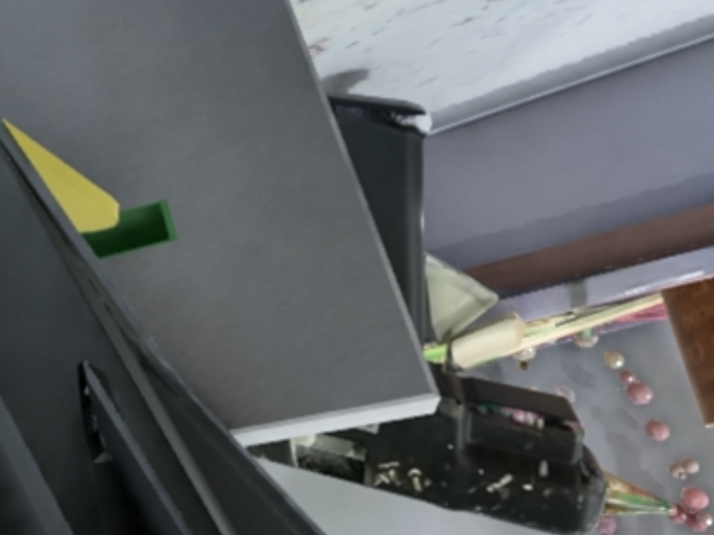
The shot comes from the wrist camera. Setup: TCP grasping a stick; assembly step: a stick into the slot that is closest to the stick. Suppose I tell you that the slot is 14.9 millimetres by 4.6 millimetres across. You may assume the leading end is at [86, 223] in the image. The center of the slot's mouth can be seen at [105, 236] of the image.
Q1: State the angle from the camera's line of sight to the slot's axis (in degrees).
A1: 19
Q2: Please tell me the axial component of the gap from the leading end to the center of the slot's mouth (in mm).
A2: 8
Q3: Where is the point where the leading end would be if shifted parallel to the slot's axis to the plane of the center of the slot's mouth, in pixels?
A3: [105, 236]
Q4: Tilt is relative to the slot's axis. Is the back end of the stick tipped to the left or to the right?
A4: left
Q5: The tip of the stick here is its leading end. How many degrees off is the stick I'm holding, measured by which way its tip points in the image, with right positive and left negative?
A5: 10°
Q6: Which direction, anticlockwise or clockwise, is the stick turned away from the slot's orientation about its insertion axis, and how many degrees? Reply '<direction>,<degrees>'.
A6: clockwise,12
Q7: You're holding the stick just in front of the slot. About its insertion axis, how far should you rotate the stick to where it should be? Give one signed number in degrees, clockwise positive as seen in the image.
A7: -12°
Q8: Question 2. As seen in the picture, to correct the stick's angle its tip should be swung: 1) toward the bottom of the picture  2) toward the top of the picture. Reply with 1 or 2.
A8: 2
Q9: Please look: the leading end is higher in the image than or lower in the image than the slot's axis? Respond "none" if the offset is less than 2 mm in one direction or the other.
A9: none
